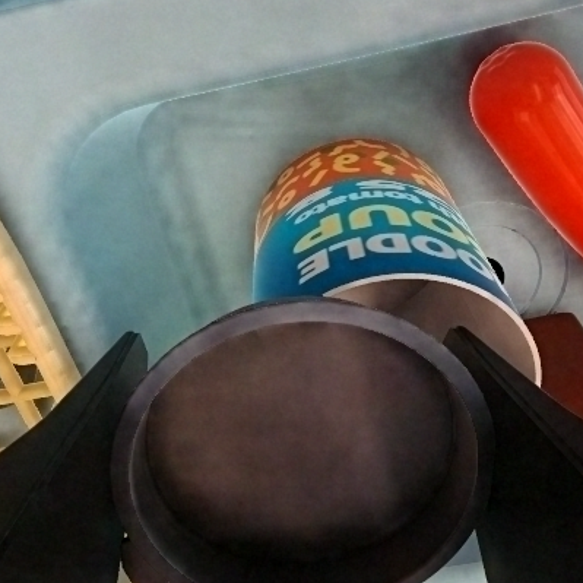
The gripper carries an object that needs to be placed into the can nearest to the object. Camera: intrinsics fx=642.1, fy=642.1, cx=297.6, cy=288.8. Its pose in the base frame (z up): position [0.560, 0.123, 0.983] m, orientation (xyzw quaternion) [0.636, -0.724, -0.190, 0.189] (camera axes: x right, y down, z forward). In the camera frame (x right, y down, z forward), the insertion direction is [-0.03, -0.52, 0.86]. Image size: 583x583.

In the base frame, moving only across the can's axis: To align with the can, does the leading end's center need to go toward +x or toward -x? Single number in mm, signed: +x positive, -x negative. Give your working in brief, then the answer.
Move to the right ≈ 19.3 mm, along [0.03, -1.00, 0.00]
Move further from the camera ≈ 6.7 mm, along [-1.00, -0.03, 0.00]
x: 19.3 × 0.03 + 6.7 × -1.0 = -6.1 mm
Answer: -6.1
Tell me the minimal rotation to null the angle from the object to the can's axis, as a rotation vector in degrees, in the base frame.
[-2, -9, 0]
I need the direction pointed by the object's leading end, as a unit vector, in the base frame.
[-0.15, 0.04, -0.99]
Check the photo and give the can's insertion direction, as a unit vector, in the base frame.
[0.00, 0.00, -1.00]
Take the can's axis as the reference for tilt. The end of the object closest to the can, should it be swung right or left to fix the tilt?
It should be swung right.
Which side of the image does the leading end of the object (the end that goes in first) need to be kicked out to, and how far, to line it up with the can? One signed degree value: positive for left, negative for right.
-3°
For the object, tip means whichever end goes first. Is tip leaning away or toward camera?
away
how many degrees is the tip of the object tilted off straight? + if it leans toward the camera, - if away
-9°
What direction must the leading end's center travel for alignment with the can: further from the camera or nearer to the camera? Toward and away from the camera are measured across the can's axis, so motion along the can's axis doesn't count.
further
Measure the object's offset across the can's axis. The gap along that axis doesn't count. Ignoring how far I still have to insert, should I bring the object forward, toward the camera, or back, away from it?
I should bring it back.
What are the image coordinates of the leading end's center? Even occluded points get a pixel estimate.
[301, 439]
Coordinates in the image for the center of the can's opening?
[394, 400]
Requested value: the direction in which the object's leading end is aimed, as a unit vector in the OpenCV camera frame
[-0.05, -0.38, 0.92]
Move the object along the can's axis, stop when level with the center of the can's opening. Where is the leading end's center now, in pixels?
[299, 388]
